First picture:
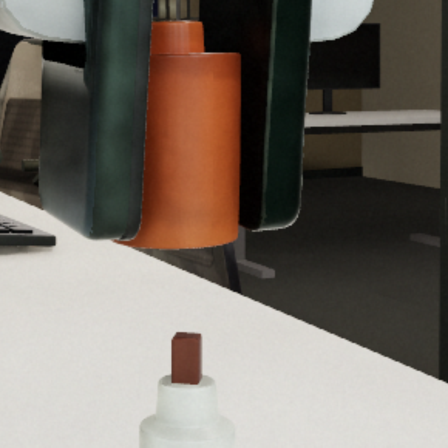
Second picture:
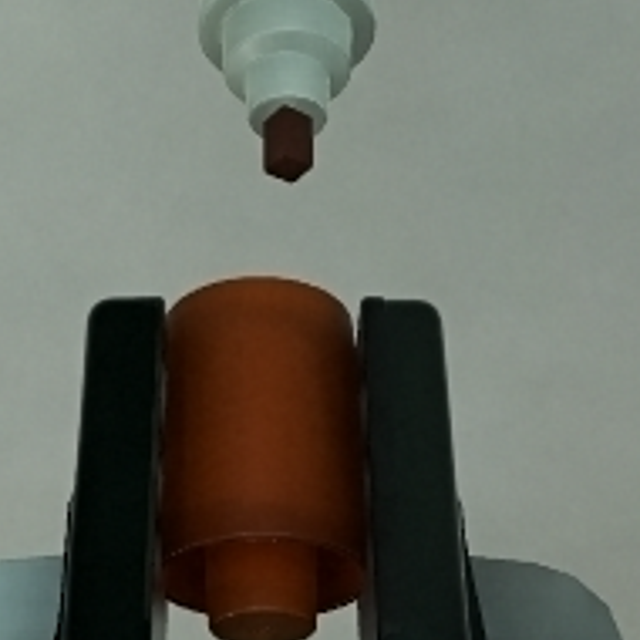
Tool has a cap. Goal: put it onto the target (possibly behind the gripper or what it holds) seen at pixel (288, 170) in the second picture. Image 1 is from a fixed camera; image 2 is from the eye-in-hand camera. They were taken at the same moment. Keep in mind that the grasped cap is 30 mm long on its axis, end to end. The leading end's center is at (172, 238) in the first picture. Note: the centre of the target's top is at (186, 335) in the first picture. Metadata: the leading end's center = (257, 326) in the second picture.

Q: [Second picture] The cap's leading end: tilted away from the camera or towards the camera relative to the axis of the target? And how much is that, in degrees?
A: 0 deg
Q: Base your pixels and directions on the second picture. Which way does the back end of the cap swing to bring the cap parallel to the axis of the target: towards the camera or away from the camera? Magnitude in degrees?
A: 0 deg
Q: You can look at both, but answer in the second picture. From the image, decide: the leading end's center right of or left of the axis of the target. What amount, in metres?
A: 0.003 m left
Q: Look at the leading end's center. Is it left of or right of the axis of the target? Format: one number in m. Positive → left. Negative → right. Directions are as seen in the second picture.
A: 0.003
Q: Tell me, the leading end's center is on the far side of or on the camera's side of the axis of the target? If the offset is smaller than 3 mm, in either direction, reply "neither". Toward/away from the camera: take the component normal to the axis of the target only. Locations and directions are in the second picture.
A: Far side
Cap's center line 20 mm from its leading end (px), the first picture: (170, 95)
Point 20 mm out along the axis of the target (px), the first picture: (186, 183)
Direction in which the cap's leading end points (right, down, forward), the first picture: [0.02, 1.00, 0.05]
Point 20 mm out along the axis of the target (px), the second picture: (291, 354)
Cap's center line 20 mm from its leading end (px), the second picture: (260, 519)
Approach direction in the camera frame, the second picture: [0.03, -0.84, 0.55]
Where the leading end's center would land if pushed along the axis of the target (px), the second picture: (257, 230)
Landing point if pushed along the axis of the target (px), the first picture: (173, 316)
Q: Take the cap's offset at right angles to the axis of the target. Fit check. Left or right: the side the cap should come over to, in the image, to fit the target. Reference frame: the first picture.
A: Right
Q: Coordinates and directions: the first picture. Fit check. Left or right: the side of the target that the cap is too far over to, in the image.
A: Left
